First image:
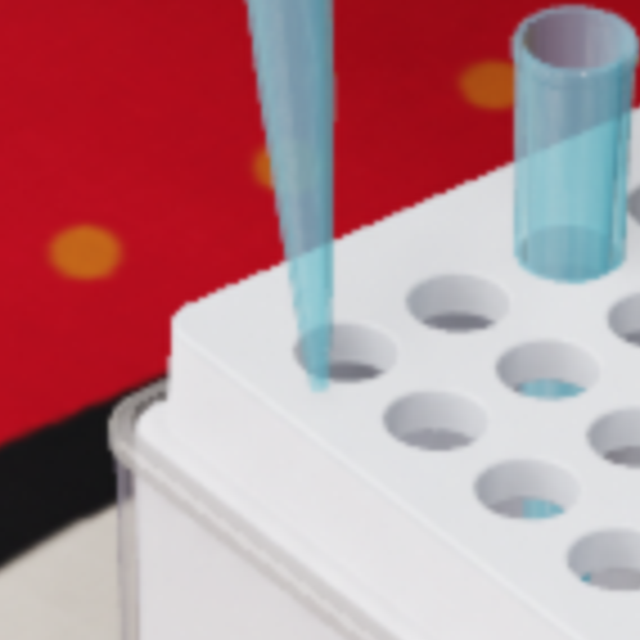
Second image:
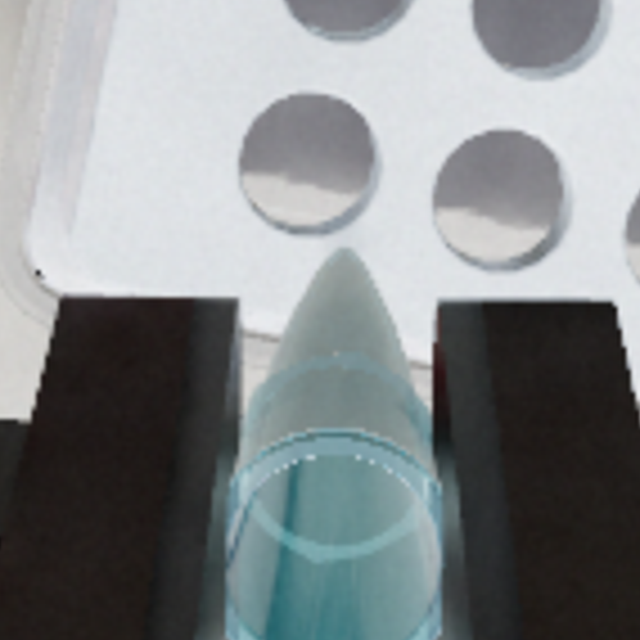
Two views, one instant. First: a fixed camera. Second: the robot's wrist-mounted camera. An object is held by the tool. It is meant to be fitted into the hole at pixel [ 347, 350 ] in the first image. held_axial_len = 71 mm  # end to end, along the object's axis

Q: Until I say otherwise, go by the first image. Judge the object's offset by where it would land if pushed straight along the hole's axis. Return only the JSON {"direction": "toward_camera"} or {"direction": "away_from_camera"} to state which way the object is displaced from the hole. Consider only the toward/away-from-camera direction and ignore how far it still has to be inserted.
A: {"direction": "toward_camera"}

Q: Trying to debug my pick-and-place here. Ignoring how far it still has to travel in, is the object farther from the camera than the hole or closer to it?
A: Closer

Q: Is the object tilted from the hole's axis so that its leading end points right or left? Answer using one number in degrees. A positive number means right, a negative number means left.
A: 4

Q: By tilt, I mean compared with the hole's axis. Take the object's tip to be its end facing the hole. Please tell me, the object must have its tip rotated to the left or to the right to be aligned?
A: To the left.

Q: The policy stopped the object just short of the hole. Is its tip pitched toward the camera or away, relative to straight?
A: Its tip is pitched toward the camera.

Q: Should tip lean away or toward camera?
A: away

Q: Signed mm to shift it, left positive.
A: -2.0 mm

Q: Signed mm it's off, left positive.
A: 2.0 mm

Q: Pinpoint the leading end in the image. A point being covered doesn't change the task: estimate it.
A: [319, 387]

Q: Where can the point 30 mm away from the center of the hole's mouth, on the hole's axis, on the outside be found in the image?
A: [353, 10]

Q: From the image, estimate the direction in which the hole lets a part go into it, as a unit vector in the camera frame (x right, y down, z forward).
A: [-0.03, 0.80, 0.59]

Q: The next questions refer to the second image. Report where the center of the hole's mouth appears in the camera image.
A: [310, 163]

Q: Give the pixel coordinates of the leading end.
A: [344, 260]

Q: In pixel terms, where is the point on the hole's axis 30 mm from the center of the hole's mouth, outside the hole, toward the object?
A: [366, 244]

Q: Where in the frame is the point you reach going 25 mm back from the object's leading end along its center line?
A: [341, 340]

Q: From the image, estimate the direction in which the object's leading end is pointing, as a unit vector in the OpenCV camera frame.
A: [-0.02, 0.00, 1.00]

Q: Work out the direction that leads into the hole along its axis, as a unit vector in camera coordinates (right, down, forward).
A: [-0.12, 0.00, 0.99]

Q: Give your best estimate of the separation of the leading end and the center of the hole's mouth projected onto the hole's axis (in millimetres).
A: 0.3

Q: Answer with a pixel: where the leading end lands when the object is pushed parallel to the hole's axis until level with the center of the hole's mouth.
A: [343, 259]

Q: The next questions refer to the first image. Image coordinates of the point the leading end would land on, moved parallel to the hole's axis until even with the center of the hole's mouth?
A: [319, 390]
